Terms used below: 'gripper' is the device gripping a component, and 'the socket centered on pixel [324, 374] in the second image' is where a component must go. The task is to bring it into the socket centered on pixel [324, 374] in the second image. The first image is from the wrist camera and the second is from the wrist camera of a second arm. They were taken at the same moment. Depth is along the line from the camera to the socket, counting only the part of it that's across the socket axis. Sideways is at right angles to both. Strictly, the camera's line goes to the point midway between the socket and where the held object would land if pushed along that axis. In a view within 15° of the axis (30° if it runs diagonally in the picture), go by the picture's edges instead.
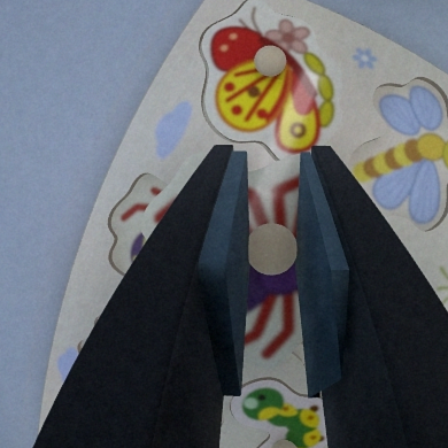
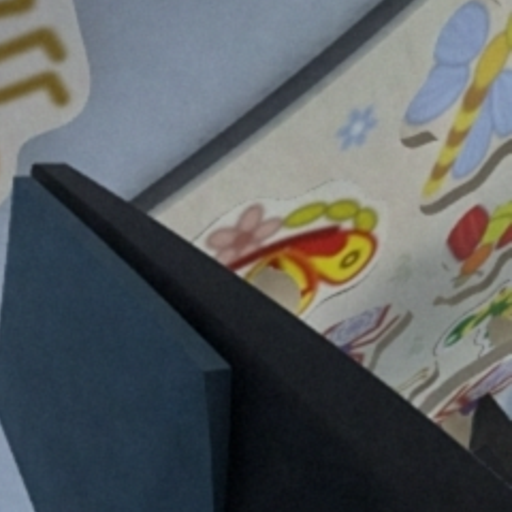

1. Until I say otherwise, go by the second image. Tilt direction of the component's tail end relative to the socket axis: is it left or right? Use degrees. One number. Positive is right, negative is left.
-1
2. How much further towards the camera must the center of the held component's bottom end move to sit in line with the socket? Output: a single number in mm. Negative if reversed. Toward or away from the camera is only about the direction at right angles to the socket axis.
-11.9
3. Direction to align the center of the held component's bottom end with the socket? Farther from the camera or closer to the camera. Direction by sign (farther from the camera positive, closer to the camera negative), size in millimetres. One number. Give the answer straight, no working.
11.9
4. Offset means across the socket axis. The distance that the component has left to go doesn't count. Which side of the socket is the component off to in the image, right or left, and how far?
Right, 27.7 mm
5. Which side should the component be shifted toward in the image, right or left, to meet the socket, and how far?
Left, 27.7 mm
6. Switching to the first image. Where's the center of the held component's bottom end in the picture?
(263, 259)
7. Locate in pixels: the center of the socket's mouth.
(185, 246)
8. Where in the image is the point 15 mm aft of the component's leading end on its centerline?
(261, 270)
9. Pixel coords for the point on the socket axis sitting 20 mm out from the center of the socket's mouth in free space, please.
(170, 253)
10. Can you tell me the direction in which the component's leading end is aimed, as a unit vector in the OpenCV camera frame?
[-0.02, -0.03, 1.00]
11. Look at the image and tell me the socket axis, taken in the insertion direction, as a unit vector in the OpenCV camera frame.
[-0.03, -0.02, 1.00]
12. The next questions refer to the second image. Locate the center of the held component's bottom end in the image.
(444, 411)
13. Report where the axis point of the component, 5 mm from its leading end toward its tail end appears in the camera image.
(451, 426)
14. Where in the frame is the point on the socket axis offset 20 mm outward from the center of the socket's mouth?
(349, 427)
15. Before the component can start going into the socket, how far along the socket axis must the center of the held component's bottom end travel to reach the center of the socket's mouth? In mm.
35.3 mm
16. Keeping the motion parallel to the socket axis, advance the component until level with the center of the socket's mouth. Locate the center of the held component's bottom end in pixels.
(389, 312)
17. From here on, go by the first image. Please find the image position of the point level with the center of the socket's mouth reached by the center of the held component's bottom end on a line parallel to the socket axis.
(263, 245)
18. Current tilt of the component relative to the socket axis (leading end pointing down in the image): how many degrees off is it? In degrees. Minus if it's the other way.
0
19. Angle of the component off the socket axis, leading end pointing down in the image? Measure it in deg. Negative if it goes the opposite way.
0
